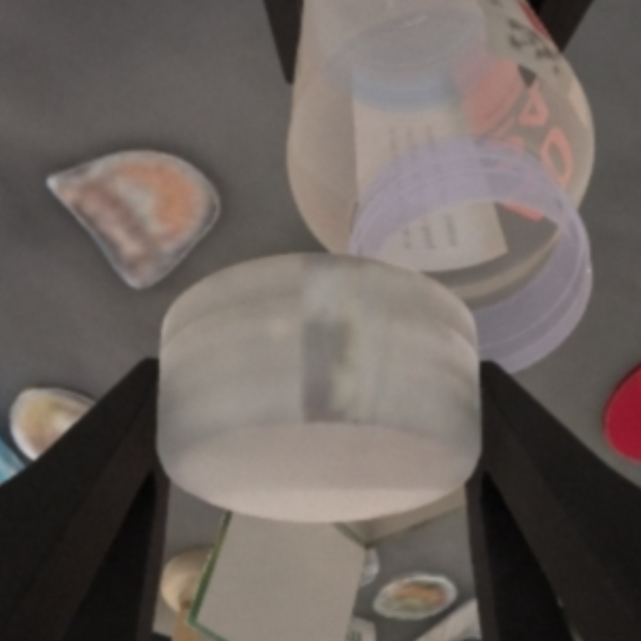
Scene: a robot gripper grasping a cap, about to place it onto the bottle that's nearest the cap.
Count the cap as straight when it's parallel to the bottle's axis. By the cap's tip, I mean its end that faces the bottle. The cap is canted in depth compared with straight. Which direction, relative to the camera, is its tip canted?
Toward the camera
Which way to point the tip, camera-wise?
Away from the camera.
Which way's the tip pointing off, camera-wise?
Toward the camera.
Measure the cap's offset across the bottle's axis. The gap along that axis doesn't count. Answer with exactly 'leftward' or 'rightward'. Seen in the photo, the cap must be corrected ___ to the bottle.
rightward
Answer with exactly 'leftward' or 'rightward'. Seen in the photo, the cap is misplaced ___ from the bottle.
leftward
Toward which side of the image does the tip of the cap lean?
Right
